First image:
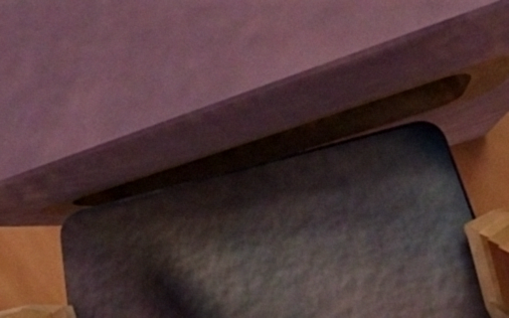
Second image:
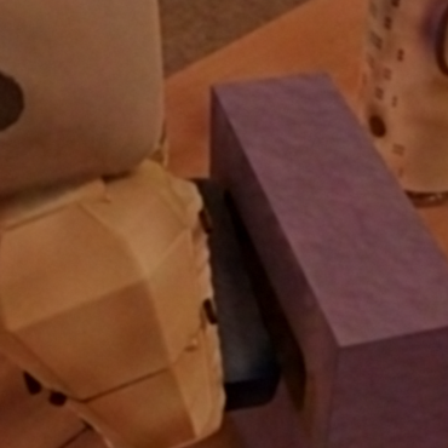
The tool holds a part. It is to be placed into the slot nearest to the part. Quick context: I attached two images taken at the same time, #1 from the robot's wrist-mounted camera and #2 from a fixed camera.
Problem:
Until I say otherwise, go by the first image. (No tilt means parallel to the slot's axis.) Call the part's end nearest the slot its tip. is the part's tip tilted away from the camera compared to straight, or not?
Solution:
yes
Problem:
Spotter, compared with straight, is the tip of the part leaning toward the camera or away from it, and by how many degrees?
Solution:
Away from the camera, 4°
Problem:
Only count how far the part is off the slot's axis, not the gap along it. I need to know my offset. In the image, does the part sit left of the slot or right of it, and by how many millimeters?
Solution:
Left of it, 4.1 mm
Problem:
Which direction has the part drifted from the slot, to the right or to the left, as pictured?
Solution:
It has drifted to the left.
